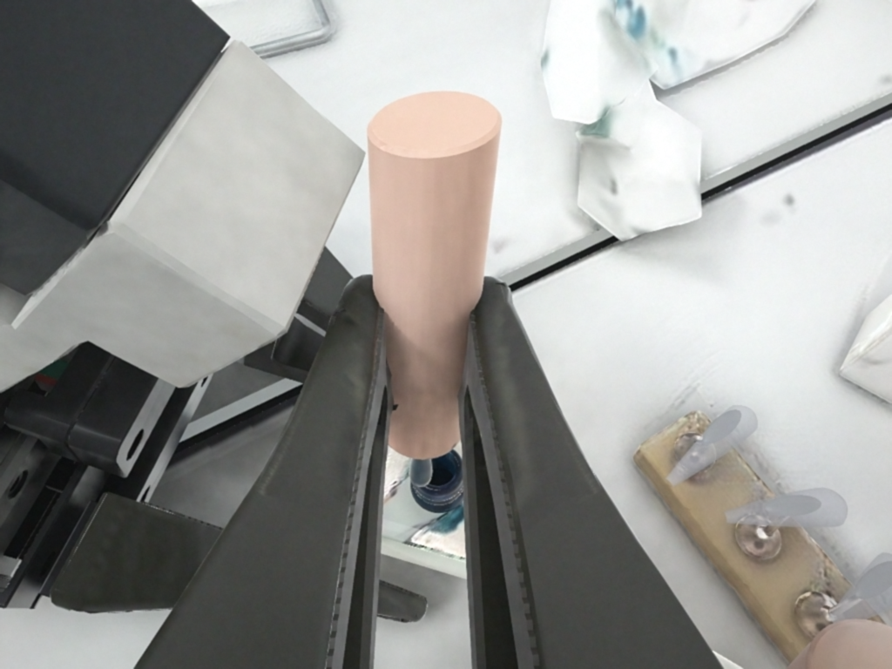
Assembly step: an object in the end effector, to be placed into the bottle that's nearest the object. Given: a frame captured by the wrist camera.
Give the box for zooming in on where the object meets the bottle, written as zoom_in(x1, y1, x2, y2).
zoom_in(330, 370, 500, 540)
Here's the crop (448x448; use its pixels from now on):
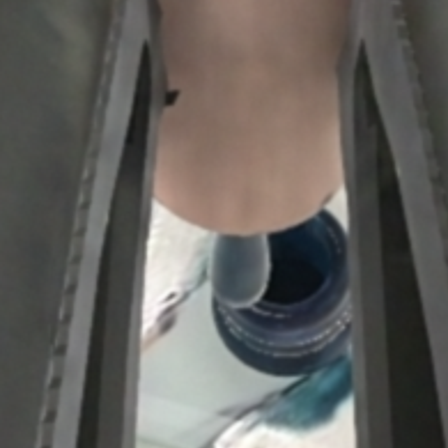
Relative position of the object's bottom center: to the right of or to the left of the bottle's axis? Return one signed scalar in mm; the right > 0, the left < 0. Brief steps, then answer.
Bottom at (237, 287), bottle at (285, 257)
Gap along the axis ≈ 4.7 mm
Pushed straight in, it lands at (240, 303)
Its miss has a component of 49.3 px to the left
Scale that way ≈ 12.17 px/mm
Offset = 49.3 / 12.17 = 4.1 mm
Answer: -4.1
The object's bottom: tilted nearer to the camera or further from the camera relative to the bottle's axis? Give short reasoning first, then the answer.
If it were straight, the object would be seen about 16° from end-on
It's seen about 24° from end-on
Its rear end leans 24 - 16 = 8° further from the camera, so its bottom points nearer to the camera
Answer: Nearer
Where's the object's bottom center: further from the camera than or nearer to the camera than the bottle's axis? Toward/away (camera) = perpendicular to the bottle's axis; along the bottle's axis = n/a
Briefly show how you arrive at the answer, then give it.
Bottom at (237, 287), bottle at (285, 257)
Gap along the axis ≈ 4.7 mm
Pushed straight in, it lands at (240, 303)
Its miss has a component of 40.4 px nearer to the camera
Scale that way ≈ 11.95 px/mm
Offset = 40.4 / 11.95 = 3.4 mm
Answer: Nearer
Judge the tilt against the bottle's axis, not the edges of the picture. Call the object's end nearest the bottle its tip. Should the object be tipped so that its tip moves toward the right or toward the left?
Its tip should move toward the right.
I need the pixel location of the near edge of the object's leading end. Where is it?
(240, 314)
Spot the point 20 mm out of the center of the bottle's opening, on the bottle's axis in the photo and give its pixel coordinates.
(279, 174)
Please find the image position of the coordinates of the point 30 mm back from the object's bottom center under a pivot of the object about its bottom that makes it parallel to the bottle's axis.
(216, 151)
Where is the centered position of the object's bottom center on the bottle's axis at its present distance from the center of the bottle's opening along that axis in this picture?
(283, 240)
